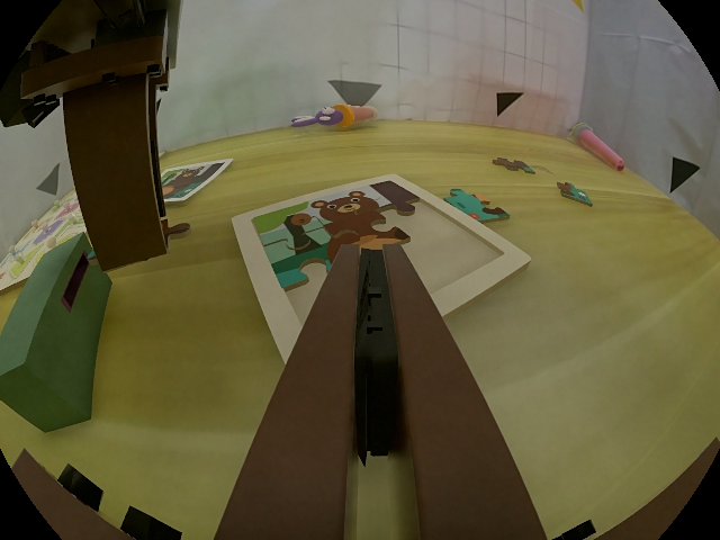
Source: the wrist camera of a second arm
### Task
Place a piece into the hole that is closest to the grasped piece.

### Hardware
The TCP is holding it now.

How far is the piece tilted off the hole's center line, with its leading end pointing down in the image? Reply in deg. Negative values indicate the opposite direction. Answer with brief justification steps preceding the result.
Leading end at (88, 259)
50 mm back along its center line: (190, 228)
If it were straight, that would be at (186, 216)
The difference has a component of 13.0 px down in the image
At about 2.39 px/mm, that's 13.0 / 2.39 = 5.4 mm
Its rear end leans asin(5.4 / 50) = 6° that way, so its leading end points up in the image
So: -6
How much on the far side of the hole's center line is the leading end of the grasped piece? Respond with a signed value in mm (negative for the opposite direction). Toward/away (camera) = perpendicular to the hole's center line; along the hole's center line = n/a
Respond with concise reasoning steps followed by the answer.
Leading end at (88, 259), hole at (76, 278)
Gap along the axis ≈ 10.4 mm
Pushed straight in, it lands at (72, 267)
Its miss has a component of 0.8 px towards the camera
Scale that way ≈ 1.13 px/mm
Offset = 0.8 / 1.13 = 0.7 mm
So: -0.7
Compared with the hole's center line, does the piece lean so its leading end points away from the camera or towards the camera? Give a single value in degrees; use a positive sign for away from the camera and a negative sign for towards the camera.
-8
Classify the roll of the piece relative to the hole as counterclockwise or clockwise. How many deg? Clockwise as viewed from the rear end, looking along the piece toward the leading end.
0°
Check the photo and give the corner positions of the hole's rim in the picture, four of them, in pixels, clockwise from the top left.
(83, 253), (88, 263), (71, 307), (63, 296)
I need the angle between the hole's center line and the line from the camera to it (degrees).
56°
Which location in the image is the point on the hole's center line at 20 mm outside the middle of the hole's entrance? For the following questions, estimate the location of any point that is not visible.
(109, 261)
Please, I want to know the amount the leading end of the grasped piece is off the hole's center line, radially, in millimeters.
5.1 mm
